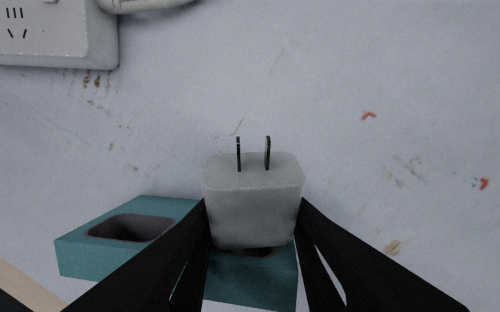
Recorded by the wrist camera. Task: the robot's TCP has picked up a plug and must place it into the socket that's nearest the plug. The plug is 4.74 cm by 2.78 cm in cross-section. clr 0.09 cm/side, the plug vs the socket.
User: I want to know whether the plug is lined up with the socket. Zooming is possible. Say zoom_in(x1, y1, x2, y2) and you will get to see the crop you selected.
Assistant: zoom_in(140, 82, 370, 312)
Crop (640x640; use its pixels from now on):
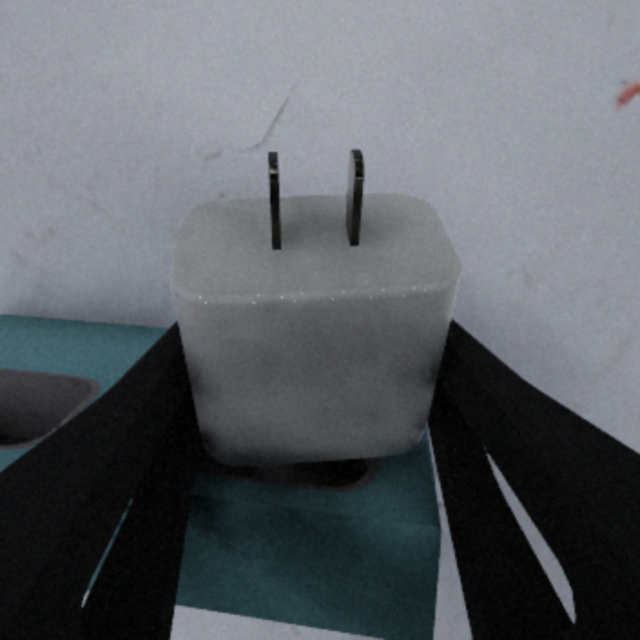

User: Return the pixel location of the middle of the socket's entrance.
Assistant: (261, 432)

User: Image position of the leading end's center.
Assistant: (311, 406)

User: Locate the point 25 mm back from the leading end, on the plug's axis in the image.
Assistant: (313, 330)

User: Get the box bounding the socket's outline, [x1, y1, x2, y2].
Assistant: [129, 388, 372, 492]

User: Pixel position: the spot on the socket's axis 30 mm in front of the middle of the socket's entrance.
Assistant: (262, 308)

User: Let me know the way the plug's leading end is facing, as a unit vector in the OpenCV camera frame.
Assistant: [0.00, 0.82, 0.57]

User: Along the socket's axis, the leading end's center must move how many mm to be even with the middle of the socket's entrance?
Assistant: 7.1 mm

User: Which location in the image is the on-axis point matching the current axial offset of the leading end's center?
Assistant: (262, 404)

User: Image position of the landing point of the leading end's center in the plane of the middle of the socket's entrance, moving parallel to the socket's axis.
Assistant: (311, 434)

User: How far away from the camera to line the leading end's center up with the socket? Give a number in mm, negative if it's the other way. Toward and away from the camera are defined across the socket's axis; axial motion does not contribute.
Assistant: +0.8

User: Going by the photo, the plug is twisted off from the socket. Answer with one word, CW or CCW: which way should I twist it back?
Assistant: CW

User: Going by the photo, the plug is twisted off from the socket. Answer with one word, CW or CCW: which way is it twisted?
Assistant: CCW

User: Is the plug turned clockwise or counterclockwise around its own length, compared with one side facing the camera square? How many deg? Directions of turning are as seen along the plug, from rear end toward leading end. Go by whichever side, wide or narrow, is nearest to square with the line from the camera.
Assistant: 5.3° counterclockwise

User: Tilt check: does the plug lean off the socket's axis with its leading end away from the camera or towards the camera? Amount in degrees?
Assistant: 24.4° away

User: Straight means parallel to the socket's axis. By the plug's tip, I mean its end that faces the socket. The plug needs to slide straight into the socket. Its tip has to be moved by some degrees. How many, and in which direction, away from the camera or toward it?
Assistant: 24.4 degrees, toward the camera.
